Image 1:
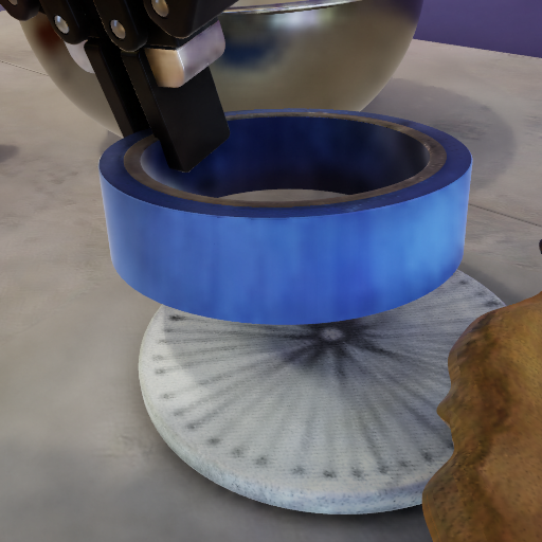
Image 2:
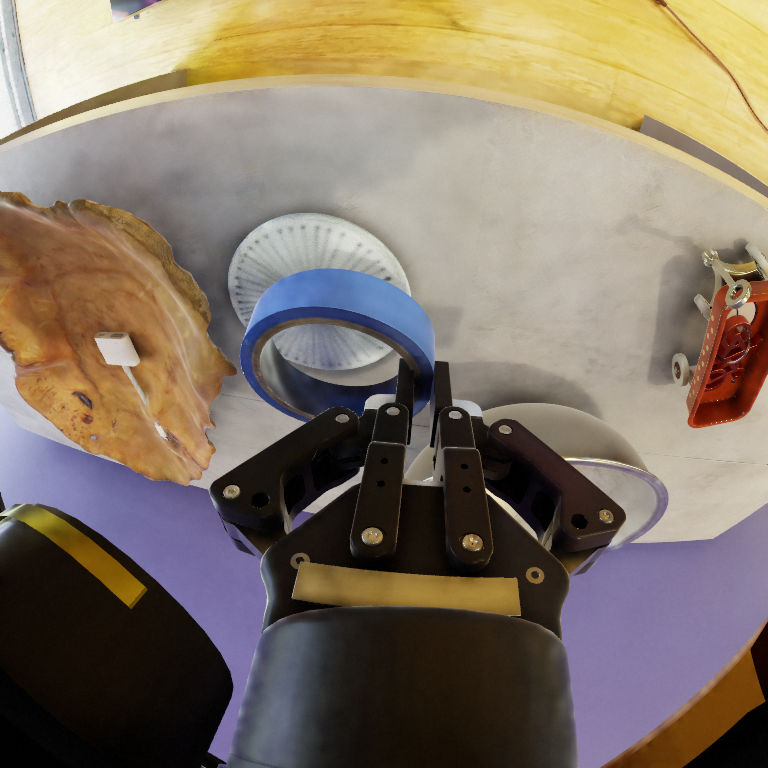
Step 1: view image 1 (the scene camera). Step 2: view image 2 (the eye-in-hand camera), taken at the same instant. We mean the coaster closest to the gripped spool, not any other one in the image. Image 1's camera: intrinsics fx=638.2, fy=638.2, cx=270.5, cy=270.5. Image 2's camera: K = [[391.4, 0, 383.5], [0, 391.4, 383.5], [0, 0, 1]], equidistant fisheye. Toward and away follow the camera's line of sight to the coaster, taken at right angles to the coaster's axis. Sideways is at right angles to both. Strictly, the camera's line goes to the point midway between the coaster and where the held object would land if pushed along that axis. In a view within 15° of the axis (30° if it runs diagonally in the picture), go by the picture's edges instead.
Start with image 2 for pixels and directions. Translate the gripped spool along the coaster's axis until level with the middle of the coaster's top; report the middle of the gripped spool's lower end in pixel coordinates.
[350, 315]
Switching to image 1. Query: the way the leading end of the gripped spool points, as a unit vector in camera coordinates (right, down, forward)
[0.02, 0.89, 0.45]
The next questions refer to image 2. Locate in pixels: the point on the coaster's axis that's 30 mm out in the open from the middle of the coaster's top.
[298, 342]
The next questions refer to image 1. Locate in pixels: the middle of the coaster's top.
[332, 334]
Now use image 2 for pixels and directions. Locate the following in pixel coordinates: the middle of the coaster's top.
[314, 304]
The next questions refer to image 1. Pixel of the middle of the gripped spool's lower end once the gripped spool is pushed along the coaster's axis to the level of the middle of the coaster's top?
[287, 299]
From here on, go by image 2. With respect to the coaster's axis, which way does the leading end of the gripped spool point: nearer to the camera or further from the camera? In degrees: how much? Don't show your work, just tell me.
4° nearer
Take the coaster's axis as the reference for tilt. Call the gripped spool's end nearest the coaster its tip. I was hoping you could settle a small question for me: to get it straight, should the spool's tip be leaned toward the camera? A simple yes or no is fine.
No
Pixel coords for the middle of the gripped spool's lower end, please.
[341, 342]
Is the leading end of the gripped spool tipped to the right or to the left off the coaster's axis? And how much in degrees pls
5° left
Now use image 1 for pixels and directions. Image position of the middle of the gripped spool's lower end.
[286, 235]
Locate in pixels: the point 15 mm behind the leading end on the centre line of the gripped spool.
[285, 183]
